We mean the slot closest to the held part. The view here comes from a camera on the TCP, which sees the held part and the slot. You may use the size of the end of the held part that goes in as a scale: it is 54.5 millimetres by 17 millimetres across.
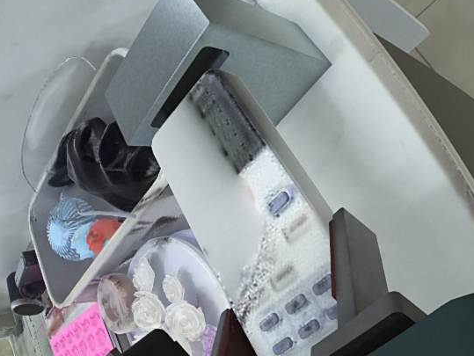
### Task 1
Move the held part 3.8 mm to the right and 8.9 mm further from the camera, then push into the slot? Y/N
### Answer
No. Twist the held part 5 deg anticlockwise, as seen from its rear end. Then make that move, and push it straight in.
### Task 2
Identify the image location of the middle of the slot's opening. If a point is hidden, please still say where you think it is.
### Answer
(188, 90)
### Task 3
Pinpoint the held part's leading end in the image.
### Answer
(188, 106)
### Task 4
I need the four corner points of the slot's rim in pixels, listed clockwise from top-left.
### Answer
(204, 44), (231, 52), (175, 129), (148, 127)
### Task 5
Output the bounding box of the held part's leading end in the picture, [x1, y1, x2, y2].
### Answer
[149, 65, 231, 142]
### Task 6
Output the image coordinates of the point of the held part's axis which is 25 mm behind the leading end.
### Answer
(211, 144)
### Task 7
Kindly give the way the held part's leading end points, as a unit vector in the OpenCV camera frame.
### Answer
[-0.47, -0.81, 0.33]
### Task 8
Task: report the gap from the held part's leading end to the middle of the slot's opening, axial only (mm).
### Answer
15.7
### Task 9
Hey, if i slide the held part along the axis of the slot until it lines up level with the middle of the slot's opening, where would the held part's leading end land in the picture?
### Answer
(176, 84)
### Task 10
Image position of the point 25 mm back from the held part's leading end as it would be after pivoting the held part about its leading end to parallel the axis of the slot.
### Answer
(211, 145)
